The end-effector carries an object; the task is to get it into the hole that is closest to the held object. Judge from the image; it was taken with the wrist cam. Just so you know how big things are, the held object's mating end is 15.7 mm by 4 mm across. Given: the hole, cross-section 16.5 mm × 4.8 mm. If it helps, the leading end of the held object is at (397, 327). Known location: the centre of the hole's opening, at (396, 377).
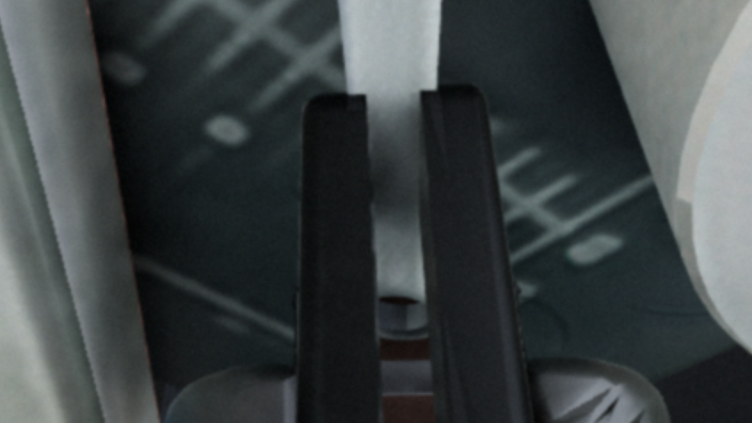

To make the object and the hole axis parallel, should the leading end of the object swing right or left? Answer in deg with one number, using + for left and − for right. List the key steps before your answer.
Leading end at (397, 327)
50 mm back along its center line: (392, 112)
If it were straight, that would be at (395, 79)
The difference has a component of 3.6 px left
At about 9.16 px/mm, that's 3.6 / 9.16 = 0.4 mm
Its rear end leans asin(0.4 / 50) = 0° that way
Final answer: 0
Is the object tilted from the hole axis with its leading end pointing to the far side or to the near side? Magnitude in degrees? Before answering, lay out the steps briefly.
If it were straight, the object would be seen about 32° from end-on
It's seen about 26° from end-on
Its rear end leans 32 - 26 = 6° to the near side, so its leading end points to the far side
Final answer: 6 degrees to the far side
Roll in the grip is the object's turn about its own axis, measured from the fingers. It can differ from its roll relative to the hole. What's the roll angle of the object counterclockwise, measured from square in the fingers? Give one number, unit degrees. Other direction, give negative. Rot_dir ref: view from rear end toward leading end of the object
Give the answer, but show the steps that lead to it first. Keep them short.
Across its leading end, its midline runs from (367, 325) to (427, 329)
Square in the fingers, that would run from (367, 328) to (427, 326)
So it's rolled about 6° clockwise
Final answer: -6
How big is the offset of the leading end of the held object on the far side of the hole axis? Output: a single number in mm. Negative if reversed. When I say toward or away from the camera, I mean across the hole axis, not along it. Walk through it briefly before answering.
Leading end at (397, 327), hole at (396, 377)
Gap along the axis ≈ 2.4 mm
Pushed straight in, it lands at (397, 335)
Its miss has a component of 41.8 px to the far side
Scale that way ≈ 6.2 px/mm
Offset = 41.8 / 6.2 = 6.7 mm
Final answer: 6.7
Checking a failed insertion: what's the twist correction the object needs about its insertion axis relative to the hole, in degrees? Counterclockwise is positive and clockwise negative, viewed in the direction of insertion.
6°
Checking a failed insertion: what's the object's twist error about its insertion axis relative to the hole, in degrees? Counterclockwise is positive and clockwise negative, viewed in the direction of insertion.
-6°
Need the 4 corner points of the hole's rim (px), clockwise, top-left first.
(339, 363), (451, 361), (454, 392), (339, 394)
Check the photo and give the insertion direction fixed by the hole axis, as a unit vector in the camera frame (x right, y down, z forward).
[0.04, 0.76, 0.64]
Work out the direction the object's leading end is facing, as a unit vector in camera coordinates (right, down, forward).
[0.05, 0.70, 0.71]
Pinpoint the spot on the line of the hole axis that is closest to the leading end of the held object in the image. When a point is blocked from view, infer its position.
(396, 369)
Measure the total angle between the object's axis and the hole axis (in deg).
6
